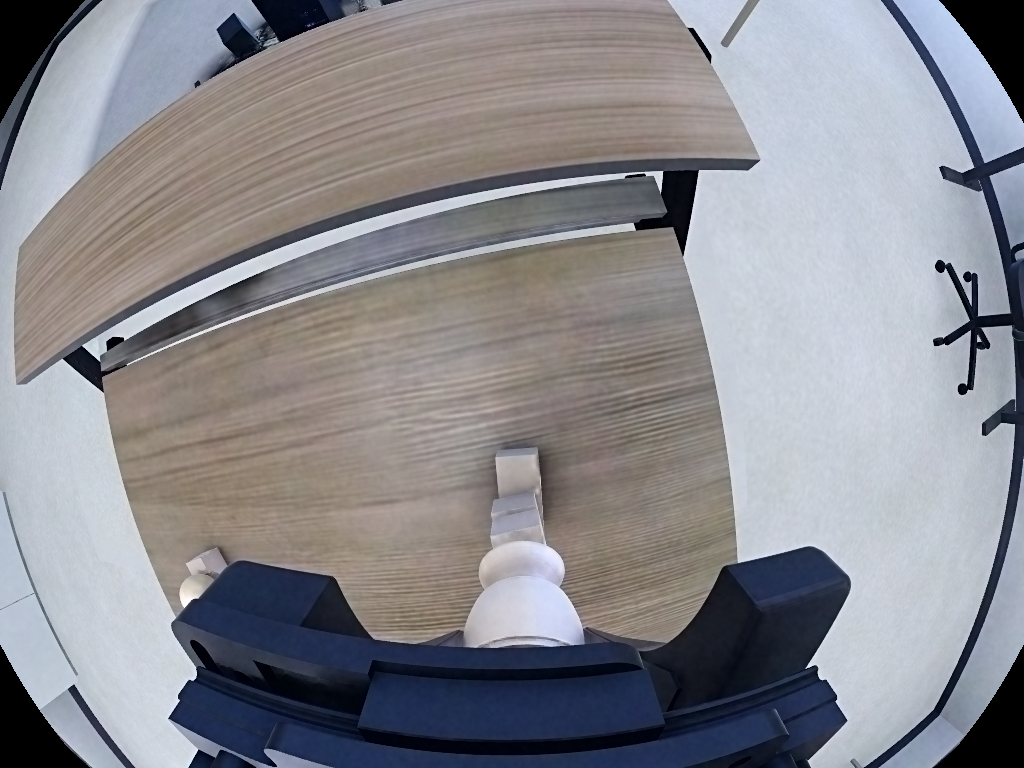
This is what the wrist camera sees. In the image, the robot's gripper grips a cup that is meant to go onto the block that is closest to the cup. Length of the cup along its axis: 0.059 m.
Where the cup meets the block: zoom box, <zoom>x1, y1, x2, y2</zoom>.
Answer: <zoom>440, 430, 670, 660</zoom>
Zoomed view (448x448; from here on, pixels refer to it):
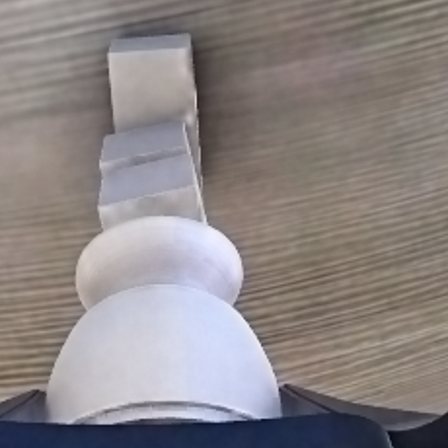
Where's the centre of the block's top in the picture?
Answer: [157, 242]
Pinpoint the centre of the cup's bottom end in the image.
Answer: [159, 276]
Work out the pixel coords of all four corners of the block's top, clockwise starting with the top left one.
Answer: [95, 208], [194, 186], [217, 272], [121, 293]
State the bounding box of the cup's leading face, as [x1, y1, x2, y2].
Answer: [76, 214, 241, 329]
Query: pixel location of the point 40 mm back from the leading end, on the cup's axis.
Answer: [162, 402]
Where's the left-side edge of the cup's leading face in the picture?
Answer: [75, 278]
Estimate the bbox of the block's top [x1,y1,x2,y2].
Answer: [95, 186, 217, 293]
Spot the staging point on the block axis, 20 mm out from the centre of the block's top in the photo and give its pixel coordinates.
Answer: [158, 274]
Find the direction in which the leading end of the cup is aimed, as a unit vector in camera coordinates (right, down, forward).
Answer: [0.00, -0.29, 0.96]
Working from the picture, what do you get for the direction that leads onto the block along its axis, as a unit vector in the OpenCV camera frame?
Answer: [0.00, -0.03, 1.00]
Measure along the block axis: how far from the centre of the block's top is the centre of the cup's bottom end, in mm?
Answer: 34 mm
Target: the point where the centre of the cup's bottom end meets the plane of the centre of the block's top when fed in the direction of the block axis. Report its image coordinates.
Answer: [156, 219]
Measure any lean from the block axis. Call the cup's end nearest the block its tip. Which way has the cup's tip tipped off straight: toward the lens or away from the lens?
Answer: Toward the lens, by 15°.
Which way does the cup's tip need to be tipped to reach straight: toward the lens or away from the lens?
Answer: Away from the lens, by 15°.
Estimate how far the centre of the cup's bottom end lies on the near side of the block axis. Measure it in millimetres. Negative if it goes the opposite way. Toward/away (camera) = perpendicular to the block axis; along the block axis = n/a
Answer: 7
